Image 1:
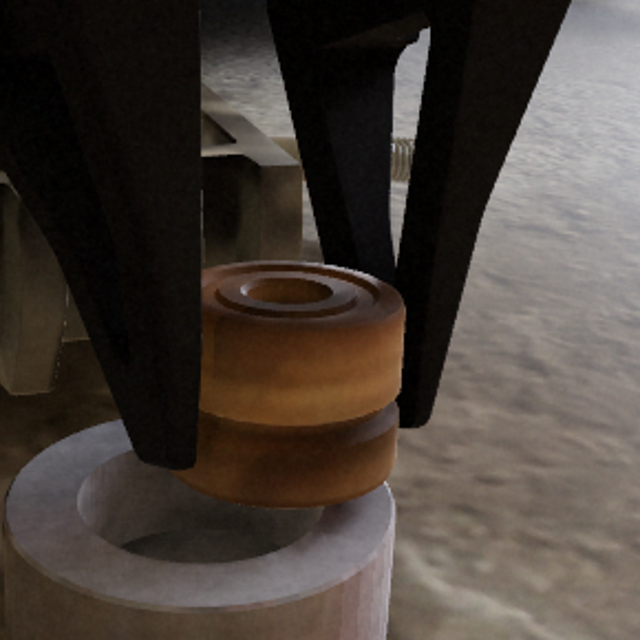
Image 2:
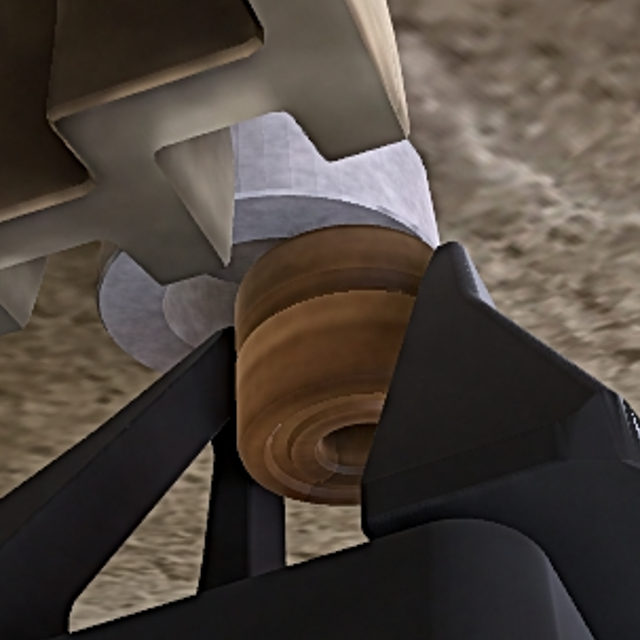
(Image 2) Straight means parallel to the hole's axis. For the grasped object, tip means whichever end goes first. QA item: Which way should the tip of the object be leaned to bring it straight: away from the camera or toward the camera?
The tip should be leaned 5° toward the camera.

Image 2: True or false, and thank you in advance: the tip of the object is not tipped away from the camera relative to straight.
False

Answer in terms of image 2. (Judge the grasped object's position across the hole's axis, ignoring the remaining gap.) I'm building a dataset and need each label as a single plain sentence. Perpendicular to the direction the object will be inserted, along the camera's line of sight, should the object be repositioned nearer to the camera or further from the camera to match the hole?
It should be repositioned further from the camera.

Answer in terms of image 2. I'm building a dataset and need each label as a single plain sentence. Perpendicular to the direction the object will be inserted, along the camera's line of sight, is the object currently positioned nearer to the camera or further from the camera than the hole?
It is positioned nearer to the camera.

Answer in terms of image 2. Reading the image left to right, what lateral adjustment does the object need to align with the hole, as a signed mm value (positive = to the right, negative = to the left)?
-11.1 mm

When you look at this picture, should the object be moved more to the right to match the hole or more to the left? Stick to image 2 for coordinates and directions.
left
